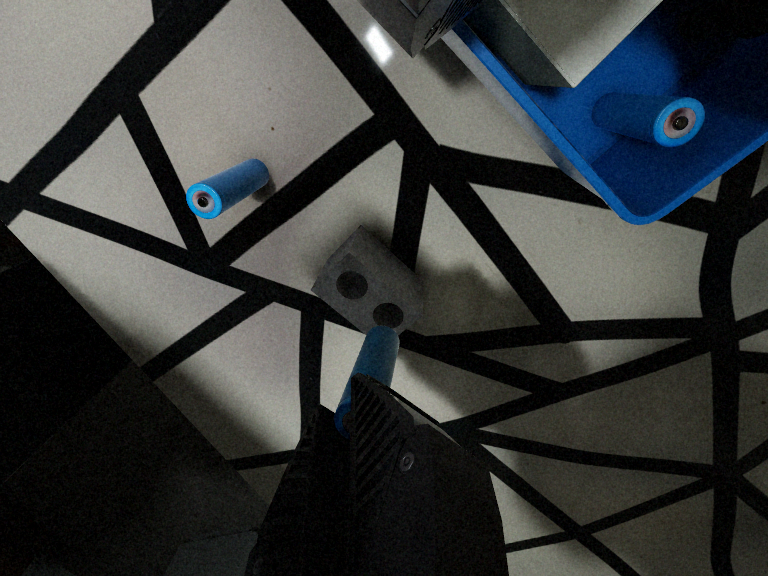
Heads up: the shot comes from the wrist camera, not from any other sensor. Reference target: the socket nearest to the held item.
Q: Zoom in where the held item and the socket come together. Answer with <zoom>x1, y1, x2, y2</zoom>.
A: <zoom>290, 240, 450, 400</zoom>
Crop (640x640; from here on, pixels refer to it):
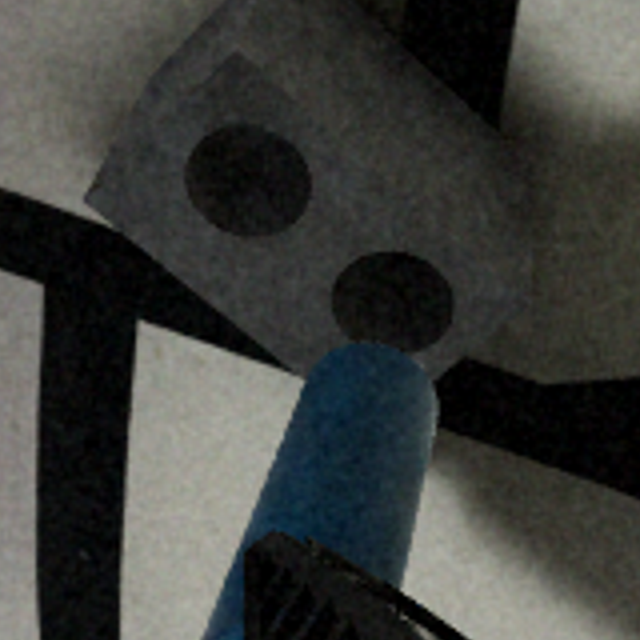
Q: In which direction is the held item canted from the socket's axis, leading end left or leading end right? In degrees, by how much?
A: Right, 3°
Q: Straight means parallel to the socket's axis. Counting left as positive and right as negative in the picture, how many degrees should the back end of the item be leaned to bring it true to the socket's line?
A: -3°
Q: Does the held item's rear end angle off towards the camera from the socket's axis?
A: Yes
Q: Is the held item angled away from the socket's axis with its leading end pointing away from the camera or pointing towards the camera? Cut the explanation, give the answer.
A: Away
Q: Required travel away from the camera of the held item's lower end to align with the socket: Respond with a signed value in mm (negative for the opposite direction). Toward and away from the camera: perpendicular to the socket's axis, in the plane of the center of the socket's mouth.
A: 7.2
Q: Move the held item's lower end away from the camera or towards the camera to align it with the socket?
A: Away
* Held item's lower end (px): (370, 402)
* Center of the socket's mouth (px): (392, 304)
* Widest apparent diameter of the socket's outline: 124 px
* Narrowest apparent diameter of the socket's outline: 103 px
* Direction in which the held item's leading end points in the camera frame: [0.13, -0.33, 0.94]
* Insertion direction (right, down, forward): [0.10, -0.48, 0.87]
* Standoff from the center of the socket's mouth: 35.2 mm
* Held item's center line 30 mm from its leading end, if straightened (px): (344, 558)
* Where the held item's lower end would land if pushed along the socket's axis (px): (393, 264)
